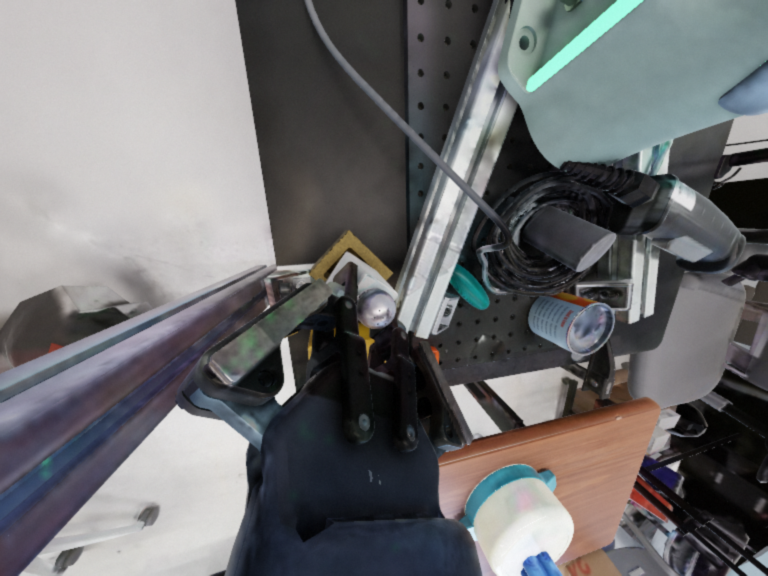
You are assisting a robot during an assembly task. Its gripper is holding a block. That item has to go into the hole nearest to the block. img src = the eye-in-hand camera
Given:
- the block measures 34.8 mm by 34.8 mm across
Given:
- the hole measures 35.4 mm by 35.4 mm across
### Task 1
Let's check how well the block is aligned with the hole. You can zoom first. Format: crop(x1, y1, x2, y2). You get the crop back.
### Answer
crop(270, 200, 400, 330)
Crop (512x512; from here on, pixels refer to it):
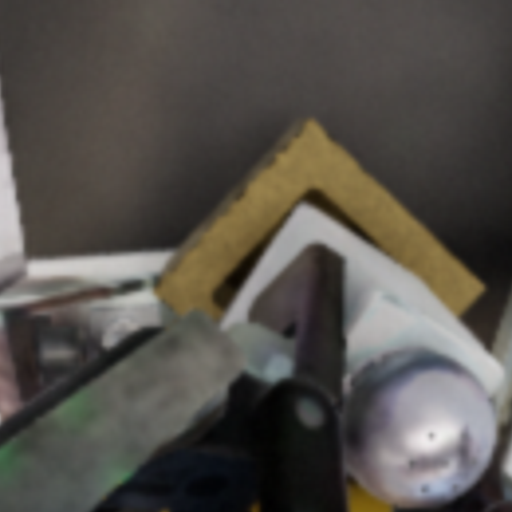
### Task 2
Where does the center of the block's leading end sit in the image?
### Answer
(320, 304)
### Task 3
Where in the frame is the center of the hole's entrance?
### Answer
(318, 292)
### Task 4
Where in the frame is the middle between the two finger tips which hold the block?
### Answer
(373, 326)
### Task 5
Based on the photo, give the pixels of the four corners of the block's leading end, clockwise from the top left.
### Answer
(301, 197), (423, 281), (337, 402), (209, 329)
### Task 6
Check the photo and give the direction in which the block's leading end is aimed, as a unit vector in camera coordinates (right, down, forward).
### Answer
[-0.35, -0.33, 0.87]
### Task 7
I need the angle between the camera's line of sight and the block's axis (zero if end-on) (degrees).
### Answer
22°
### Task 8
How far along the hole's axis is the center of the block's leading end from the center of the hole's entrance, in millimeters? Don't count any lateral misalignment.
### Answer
Unclear when looking along the axis: about 0 to 13 mm. A look from the side would help.
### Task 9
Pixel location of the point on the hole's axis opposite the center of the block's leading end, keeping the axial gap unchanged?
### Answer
(321, 300)
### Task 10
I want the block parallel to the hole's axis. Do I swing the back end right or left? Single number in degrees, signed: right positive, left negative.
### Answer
-8
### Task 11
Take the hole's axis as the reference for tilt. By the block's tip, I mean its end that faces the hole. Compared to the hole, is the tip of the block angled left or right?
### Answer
Left.
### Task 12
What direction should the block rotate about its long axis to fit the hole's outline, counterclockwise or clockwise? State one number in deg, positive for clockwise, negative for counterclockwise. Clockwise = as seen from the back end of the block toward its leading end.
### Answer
8
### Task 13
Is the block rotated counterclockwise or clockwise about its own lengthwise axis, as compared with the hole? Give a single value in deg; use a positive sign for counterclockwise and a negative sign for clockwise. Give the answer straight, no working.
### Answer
8
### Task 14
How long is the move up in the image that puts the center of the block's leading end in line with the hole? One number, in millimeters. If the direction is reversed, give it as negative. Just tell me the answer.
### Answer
1
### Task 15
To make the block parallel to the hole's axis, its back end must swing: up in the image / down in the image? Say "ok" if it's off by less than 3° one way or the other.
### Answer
Up
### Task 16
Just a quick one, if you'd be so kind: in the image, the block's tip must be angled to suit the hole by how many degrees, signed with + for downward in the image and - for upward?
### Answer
+5°
